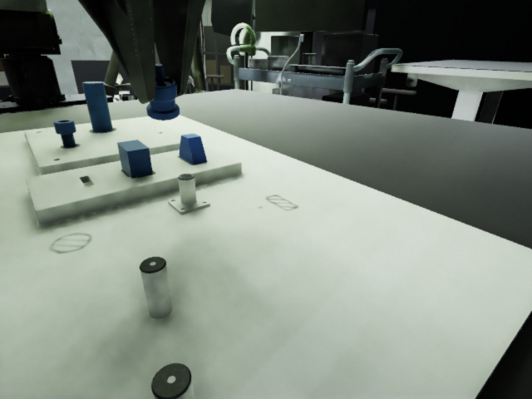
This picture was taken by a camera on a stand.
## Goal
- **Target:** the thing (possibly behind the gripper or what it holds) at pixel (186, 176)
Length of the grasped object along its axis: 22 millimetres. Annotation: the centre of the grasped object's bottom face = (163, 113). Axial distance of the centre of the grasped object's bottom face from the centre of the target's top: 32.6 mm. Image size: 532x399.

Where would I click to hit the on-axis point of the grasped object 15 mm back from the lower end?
(160, 81)

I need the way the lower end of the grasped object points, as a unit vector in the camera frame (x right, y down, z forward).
[-0.12, 0.76, 0.64]

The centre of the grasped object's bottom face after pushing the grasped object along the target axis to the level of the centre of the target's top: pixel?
(171, 178)

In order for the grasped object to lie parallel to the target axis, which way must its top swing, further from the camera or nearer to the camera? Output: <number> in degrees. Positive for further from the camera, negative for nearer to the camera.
+15
